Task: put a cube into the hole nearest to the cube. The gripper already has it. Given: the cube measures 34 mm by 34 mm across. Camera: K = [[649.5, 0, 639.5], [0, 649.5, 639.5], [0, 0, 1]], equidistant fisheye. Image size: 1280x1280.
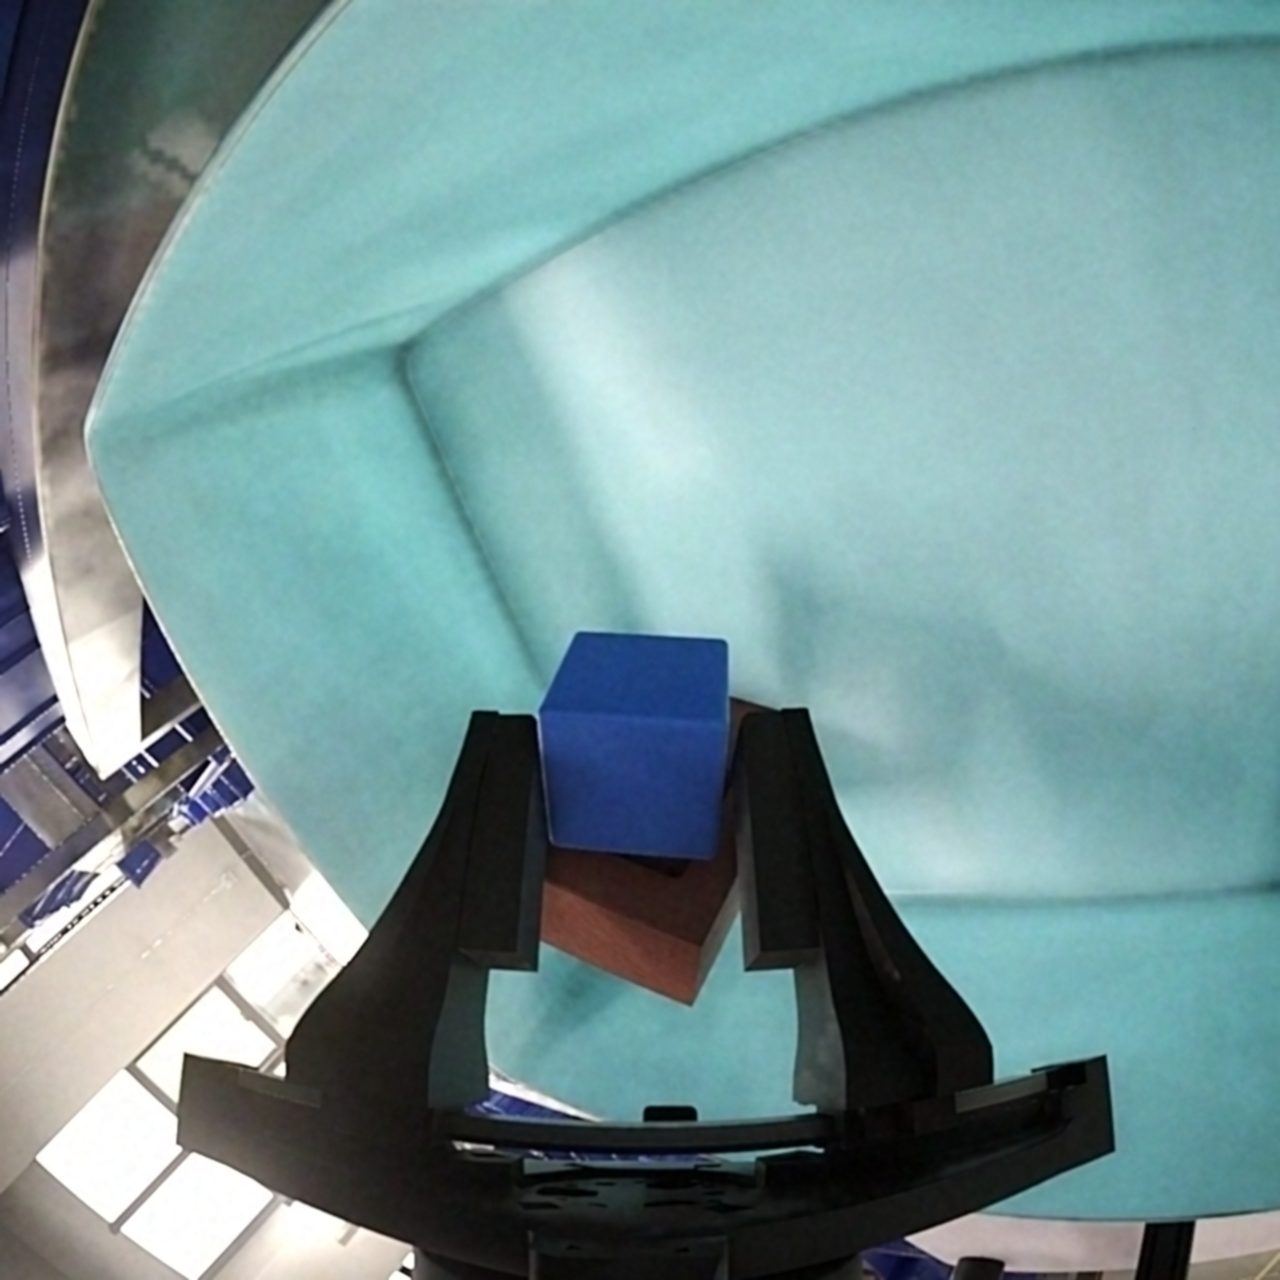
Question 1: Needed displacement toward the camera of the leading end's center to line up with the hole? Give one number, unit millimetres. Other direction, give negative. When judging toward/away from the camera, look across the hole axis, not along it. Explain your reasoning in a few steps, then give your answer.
Leading end at (641, 803), hole at (640, 797)
Gap along the axis ≈ 9.4 mm
Pushed straight in, it lands at (641, 830)
Its miss has a component of 32.4 px toward the camera
Scale that way ≈ 3.12 px/mm
Offset = 32.4 / 3.12 = 10.4 mm
So: -10.4
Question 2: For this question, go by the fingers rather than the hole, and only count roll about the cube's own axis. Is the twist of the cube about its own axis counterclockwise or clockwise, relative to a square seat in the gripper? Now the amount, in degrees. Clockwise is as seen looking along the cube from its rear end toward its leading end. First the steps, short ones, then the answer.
Across its leading end, its midline runs from (566, 796) to (717, 808)
Square in the fingers, that would run from (565, 801) to (717, 803)
So it's rolled about 6° clockwise
So: 6° clockwise
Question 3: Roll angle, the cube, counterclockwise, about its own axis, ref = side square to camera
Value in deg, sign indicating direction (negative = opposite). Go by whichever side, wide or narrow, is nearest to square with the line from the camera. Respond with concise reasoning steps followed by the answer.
Across its leading end, its midline runs from (566, 796) to (717, 808)
Square to the camera, that would run from (565, 802) to (717, 802)
So it's rolled about 7° clockwise
So: -7
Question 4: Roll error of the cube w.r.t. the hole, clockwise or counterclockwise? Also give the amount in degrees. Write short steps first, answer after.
Across its leading end, its midline runs from (566, 796) to (717, 808)
Matched to the hole, that would run from (575, 781) to (712, 825)
So it's rolled about 19° counterclockwise
So: 19° counterclockwise
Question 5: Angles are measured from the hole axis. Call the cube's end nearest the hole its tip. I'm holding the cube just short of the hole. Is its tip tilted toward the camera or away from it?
Toward the camera.
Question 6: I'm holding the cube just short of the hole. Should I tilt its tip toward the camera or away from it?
Away from the camera.
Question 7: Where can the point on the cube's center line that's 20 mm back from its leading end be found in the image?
(641, 729)
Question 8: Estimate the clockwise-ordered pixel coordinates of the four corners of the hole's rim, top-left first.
(609, 730), (738, 772), (679, 880), (534, 822)
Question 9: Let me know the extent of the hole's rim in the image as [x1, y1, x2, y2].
[534, 730, 738, 880]
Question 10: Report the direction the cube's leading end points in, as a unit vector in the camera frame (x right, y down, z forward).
[0.00, 0.90, 0.44]
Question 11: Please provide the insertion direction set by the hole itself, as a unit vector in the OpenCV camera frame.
[0.00, 0.84, 0.55]
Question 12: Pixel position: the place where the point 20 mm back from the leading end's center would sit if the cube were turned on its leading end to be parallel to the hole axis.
(641, 736)
